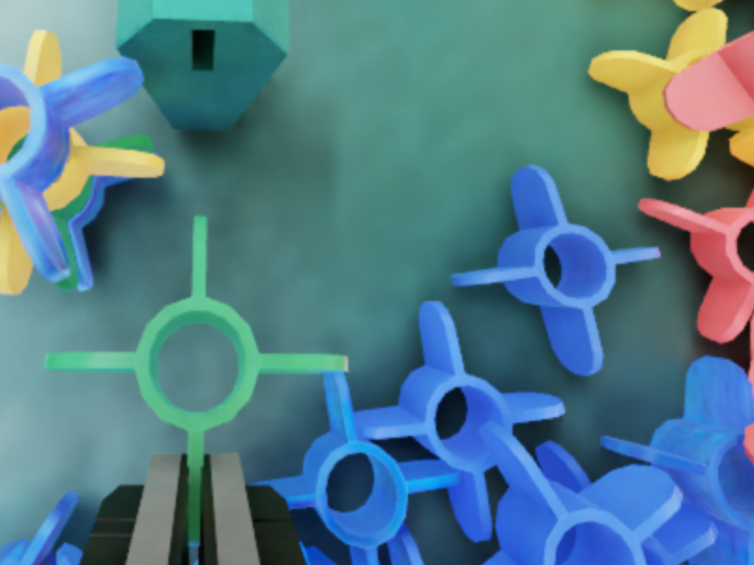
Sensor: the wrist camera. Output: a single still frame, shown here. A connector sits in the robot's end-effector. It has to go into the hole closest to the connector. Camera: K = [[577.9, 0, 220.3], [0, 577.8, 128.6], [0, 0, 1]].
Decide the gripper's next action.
Swing the connector's tail end 10° farther from the camera, pivoting on its leading end. Shift the connector 14 mm closer to the camera. Then slide it straight in.

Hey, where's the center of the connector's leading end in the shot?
(200, 219)

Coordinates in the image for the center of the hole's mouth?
(202, 51)

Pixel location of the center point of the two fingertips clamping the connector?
(194, 534)

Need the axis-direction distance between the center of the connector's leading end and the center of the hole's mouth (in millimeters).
32 mm

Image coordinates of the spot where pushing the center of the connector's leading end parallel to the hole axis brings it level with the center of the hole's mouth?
(204, 75)

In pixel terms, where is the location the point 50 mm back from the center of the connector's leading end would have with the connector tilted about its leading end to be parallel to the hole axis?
(192, 485)

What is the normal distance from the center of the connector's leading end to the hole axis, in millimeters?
14 mm
